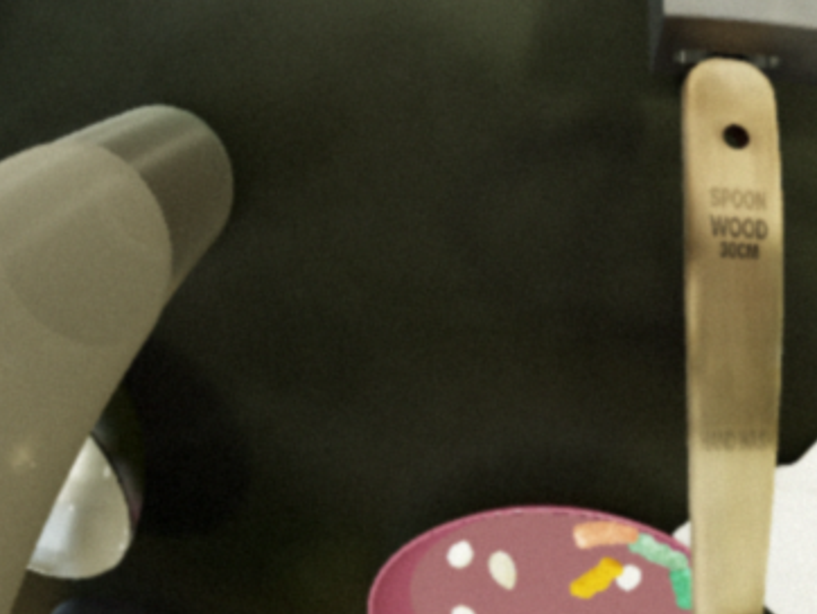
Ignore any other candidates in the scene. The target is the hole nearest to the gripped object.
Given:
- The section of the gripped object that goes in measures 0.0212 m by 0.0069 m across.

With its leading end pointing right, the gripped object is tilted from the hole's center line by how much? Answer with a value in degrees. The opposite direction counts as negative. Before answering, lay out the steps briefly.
Leading end at (726, 63)
50 mm back along its center line: (734, 265)
If it were straight, that would be at (731, 267)
The difference has a component of 3.7 px right
At about 4.54 px/mm, that's 3.7 / 4.54 = 0.8 mm
Its back end leans asin(0.8 / 50) = 1° that way, so its leading end points left
Answer: -1
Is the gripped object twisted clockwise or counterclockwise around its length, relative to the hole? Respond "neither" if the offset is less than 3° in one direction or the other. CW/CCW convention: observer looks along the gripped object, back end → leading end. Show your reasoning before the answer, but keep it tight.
Across its leading end, its midline runs from (699, 59) to (751, 66)
Matched to the hole, that would run from (699, 61) to (752, 65)
So it's rolled about 8° clockwise
Answer: clockwise
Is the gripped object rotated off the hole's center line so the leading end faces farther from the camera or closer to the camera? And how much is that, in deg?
farther, 4°
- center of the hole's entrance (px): (727, 58)
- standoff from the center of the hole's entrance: 1.2 mm
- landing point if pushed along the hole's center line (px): (726, 58)
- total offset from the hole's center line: 0.2 mm
